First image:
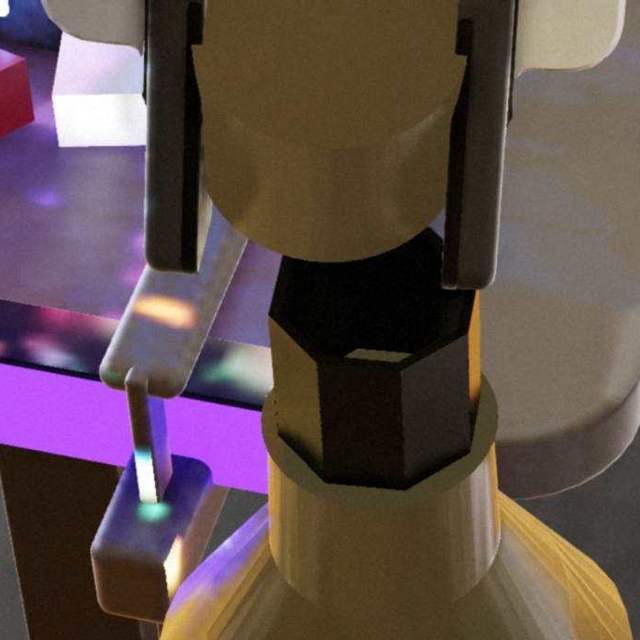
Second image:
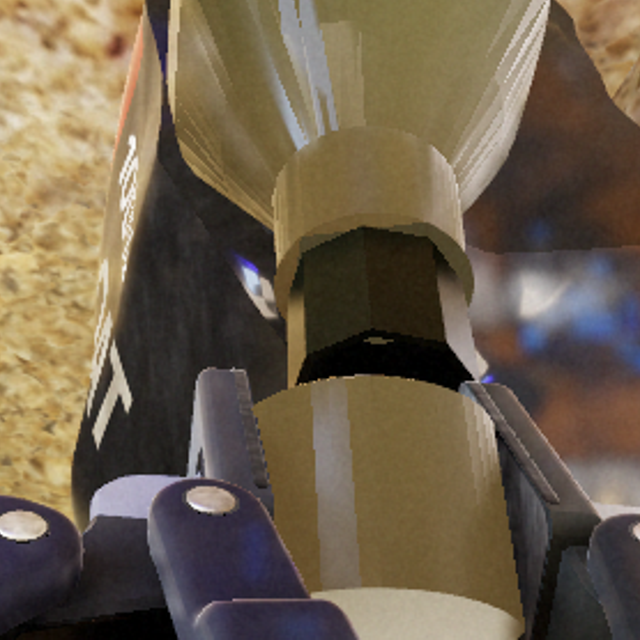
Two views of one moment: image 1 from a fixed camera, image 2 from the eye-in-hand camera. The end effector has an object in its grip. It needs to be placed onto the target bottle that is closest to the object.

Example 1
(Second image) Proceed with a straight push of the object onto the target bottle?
No. Swing the object's rear end 14 deg nearer to the camera, pivoting on its leading end. Move the object 3.3 mm to the right and 9.9 mm further from the camera. Then push it straight on.
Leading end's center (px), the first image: (329, 151)
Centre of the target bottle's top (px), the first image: (375, 294)
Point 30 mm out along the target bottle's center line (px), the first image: (366, 115)
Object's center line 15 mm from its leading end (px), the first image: (330, 82)
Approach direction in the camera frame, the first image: [-0.01, 0.68, 0.74]
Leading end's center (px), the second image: (361, 435)
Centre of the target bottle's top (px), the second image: (383, 396)
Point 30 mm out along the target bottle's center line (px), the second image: (401, 579)
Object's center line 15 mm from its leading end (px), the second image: (371, 550)
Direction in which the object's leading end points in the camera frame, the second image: [0.08, -0.78, 0.63]
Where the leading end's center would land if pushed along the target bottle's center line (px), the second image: (355, 348)
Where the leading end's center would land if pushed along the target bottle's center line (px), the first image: (335, 242)
